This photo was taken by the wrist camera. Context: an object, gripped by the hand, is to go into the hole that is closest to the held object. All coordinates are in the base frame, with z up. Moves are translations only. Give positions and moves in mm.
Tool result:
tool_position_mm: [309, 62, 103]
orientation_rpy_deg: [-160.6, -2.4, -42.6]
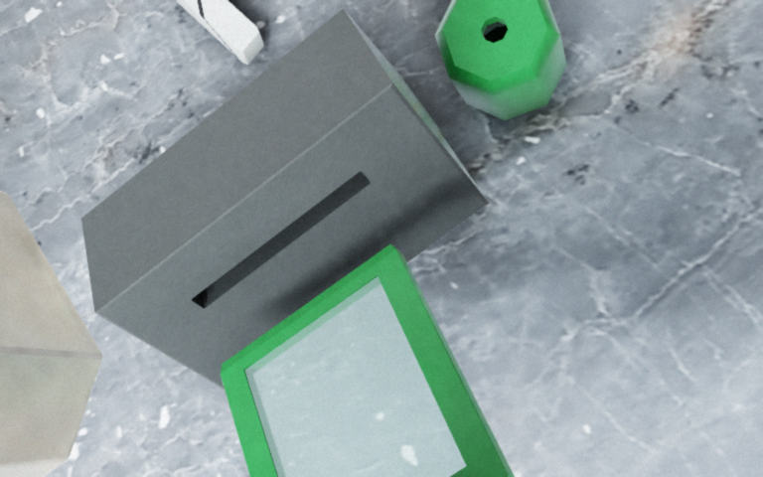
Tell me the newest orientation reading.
[-160.6, -2.4, -42.6]
